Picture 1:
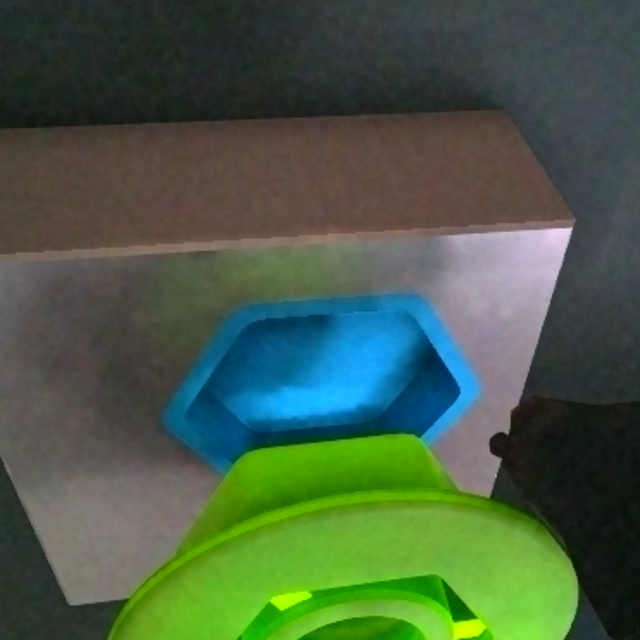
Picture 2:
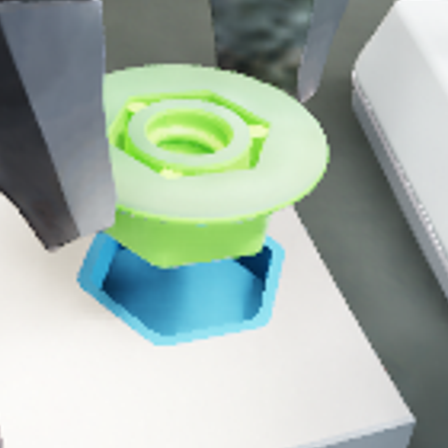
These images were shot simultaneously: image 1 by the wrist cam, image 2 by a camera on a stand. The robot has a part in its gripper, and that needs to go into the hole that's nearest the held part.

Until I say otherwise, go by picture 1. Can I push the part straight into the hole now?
Not yet. Tilt the part's tail end 6 degrees away from the camera, pivoting on its leading end. Move the part 1.7 mm right and 1.9 mm toward the camera. Then slide it straight in.
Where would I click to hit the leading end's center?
(328, 531)
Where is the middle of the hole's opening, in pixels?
(326, 405)
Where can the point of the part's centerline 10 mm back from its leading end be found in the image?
(348, 636)
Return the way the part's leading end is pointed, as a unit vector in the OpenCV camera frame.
[-0.17, -0.61, 0.78]
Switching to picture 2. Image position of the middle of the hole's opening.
(183, 264)
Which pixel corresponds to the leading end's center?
(183, 207)
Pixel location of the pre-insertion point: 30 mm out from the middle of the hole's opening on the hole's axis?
(201, 90)
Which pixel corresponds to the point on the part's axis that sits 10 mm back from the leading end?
(188, 143)
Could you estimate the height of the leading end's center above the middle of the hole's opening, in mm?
12.8 mm
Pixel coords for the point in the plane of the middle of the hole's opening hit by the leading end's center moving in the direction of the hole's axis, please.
(177, 276)
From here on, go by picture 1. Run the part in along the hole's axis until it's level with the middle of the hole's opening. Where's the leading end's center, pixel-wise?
(311, 420)
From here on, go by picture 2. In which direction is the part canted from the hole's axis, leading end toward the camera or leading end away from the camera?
toward
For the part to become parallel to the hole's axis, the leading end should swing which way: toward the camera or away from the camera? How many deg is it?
away, 6 degrees
